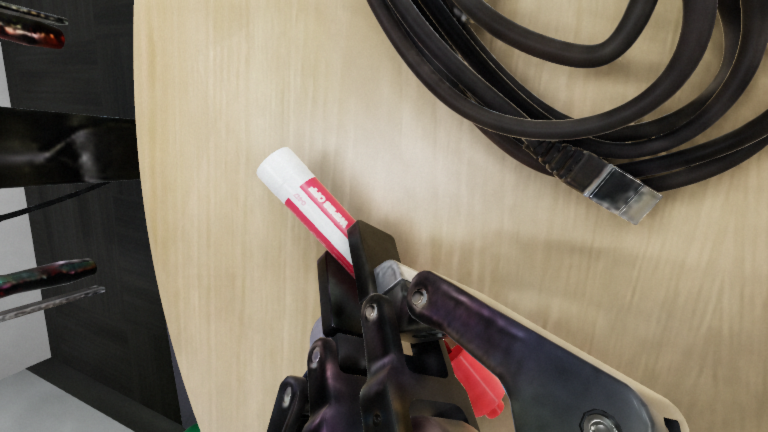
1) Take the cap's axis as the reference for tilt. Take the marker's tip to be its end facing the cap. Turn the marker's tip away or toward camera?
toward
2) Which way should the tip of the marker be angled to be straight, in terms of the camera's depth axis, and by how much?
Toward the camera, 9°
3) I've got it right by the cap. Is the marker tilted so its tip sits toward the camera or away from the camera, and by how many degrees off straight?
Tip away from the camera, 9°
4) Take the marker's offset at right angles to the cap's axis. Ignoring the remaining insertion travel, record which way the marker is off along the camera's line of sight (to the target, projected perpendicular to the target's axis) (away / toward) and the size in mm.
Away, 2.5 mm
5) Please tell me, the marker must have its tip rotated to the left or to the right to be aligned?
To the left.
